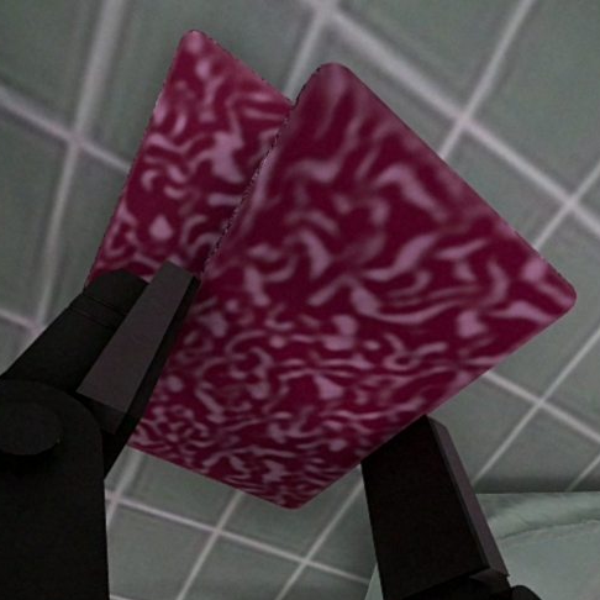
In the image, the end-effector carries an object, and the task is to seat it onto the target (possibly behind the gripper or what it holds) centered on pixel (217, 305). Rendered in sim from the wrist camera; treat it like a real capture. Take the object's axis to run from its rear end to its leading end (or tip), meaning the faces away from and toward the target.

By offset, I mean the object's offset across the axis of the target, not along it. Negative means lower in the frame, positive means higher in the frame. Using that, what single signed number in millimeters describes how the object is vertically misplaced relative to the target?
-12.2 mm
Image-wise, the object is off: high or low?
Low
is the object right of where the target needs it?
yes
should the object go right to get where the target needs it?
no
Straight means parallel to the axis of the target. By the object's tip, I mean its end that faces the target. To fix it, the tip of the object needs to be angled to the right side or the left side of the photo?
It needs to be angled to the left side.
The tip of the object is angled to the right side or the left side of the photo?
It is angled to the right side.
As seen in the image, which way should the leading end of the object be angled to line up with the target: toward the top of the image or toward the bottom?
bottom
